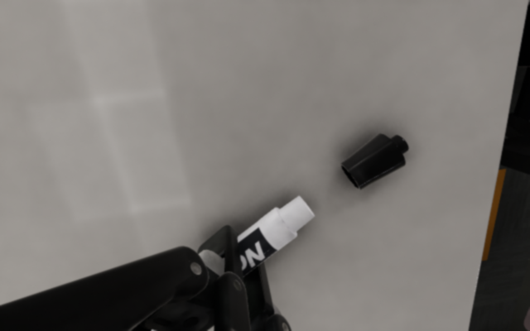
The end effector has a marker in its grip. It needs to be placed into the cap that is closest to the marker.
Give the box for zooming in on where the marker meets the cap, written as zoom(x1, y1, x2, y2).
zoom(230, 110, 410, 290)
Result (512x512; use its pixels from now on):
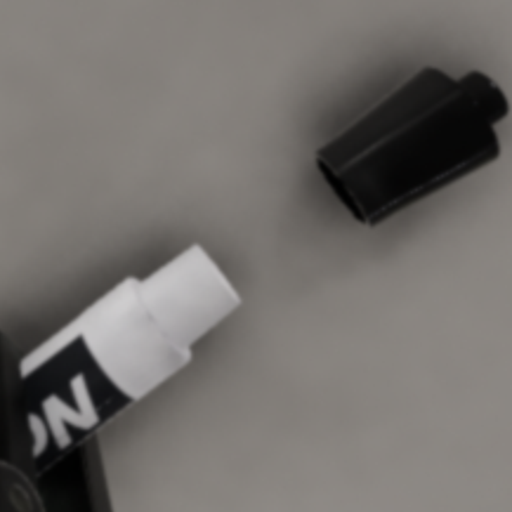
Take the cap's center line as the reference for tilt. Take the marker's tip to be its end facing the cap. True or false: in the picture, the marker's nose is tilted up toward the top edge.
True
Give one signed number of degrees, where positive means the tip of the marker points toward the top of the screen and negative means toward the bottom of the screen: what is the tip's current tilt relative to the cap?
4
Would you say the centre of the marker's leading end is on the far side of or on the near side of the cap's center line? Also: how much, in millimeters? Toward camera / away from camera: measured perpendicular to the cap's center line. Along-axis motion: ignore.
Can't tell exactly from this view: probably between 10.0 mm to the near side and 2.0 mm to the far side. A closer look or another angle would help.
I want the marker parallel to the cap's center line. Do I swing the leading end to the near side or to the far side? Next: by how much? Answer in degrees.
1° to the far side
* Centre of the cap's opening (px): (340, 190)
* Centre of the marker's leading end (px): (218, 273)
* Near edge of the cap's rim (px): (345, 187)
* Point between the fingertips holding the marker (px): (4, 405)
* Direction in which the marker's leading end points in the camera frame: [0.78, -0.62, -0.11]
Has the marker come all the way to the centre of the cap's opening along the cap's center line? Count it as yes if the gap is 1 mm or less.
No
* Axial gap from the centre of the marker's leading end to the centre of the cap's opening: 24.5 mm
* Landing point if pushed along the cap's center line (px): (343, 190)
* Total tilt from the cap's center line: 4°
